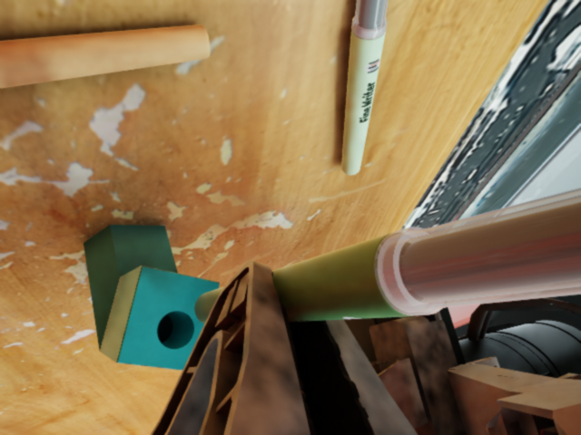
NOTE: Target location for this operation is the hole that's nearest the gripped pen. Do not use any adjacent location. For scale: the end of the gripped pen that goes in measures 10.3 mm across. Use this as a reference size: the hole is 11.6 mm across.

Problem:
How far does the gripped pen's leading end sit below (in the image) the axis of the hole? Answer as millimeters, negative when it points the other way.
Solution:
-6.5
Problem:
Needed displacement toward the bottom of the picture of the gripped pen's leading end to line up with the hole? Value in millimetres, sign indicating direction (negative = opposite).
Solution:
+6.5
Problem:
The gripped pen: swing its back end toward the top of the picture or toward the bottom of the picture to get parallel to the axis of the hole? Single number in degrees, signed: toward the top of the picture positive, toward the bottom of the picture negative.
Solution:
-3
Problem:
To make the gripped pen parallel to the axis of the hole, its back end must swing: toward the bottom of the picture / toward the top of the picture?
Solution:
down
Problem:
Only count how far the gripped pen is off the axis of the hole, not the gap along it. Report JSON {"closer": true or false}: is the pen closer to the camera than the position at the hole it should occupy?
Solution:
{"closer": false}
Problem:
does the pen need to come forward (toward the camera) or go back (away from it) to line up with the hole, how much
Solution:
forward, 5.1 mm
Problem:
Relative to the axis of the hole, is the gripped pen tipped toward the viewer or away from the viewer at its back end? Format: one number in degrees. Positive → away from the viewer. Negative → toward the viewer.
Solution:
+1
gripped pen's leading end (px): (208, 308)
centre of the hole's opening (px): (176, 329)
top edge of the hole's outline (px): (177, 311)
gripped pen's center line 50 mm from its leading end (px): (297, 292)
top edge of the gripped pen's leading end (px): (209, 292)
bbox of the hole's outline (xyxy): [157, 311, 194, 349]
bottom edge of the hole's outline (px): (174, 349)
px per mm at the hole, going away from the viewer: 3.2
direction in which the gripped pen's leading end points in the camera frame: [-0.51, 0.24, 0.83]
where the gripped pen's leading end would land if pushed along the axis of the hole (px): (193, 309)
